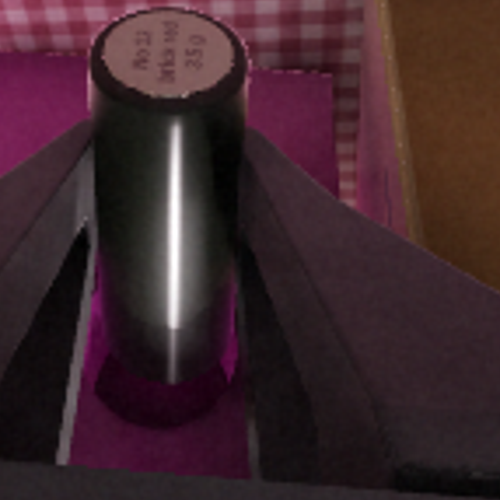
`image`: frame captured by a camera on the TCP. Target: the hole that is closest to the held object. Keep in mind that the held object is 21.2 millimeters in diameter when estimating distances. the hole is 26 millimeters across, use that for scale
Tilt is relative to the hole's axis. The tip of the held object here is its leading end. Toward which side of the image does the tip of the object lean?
Left
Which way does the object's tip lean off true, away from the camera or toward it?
Toward
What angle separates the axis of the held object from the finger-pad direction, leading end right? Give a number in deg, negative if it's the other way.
0
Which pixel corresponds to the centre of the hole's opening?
(157, 339)
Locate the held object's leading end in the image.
(166, 316)
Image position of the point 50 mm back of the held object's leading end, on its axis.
(167, 71)
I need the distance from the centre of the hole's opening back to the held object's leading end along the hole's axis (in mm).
9 mm
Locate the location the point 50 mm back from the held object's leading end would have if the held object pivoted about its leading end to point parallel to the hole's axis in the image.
(157, 141)
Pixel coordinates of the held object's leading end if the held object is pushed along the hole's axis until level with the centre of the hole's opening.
(167, 339)
